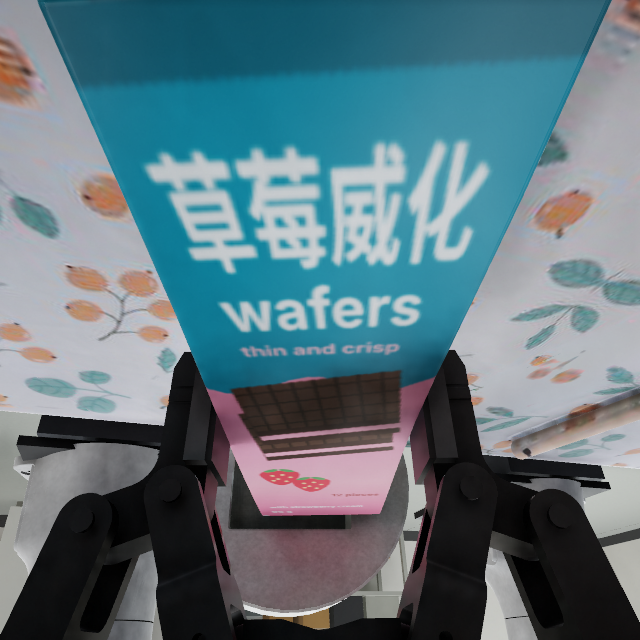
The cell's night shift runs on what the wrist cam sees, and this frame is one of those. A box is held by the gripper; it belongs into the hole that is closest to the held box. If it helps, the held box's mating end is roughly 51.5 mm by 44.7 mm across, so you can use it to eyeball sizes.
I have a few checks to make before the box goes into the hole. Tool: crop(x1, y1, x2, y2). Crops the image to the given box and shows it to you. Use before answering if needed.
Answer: crop(150, 220, 540, 610)
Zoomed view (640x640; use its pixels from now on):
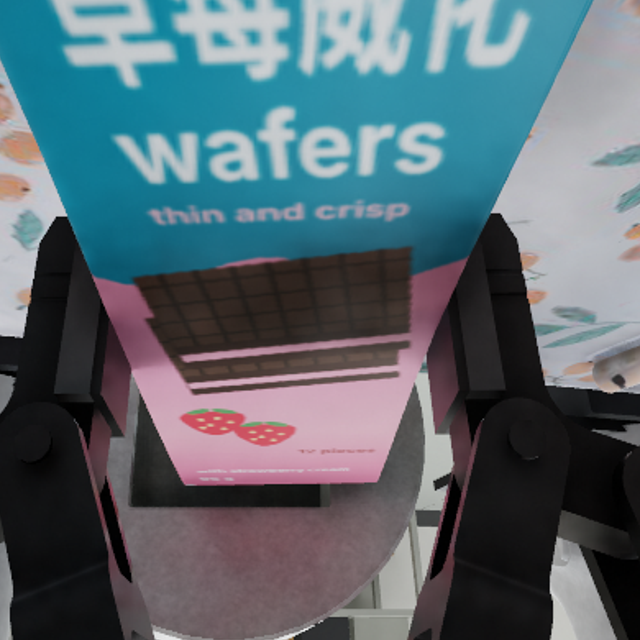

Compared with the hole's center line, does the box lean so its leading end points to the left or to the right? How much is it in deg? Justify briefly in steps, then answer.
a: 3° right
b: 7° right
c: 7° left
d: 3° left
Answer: Leading end at (280, 401)
50 mm back along its center line: (280, 334)
If it were straight, that would be at (308, 331)
The difference has a component of 25.6 px to the left
At about 4.43 px/mm, that's 25.6 / 4.43 = 5.8 mm
Its tail end leans asin(5.8 / 50) = 7° that way, so its leading end points to the right
So: b

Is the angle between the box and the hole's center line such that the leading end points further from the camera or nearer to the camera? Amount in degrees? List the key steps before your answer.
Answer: If it were straight, the box would be seen about 19° from end-on
It's seen about 17° from end-on
Its tail end leans 19 - 17 = 2° nearer to the camera, so its leading end points further from the camera
So: Further, 2°

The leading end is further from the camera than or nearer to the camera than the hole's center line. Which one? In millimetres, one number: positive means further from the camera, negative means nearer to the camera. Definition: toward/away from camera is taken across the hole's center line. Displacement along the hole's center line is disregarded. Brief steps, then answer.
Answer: Leading end at (280, 401), hole at (232, 418)
Gap along the axis ≈ 4.6 mm
Pushed straight in, it lands at (278, 406)
Its miss has a component of 26.8 px further from the camera
Scale that way ≈ 3.55 px/mm
Offset = 26.8 / 3.55 = 7.5 mm
So: +7.5

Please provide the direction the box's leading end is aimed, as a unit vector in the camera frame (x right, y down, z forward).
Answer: [0.00, 0.54, 0.84]

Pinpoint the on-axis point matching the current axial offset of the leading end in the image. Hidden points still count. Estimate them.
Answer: (234, 413)
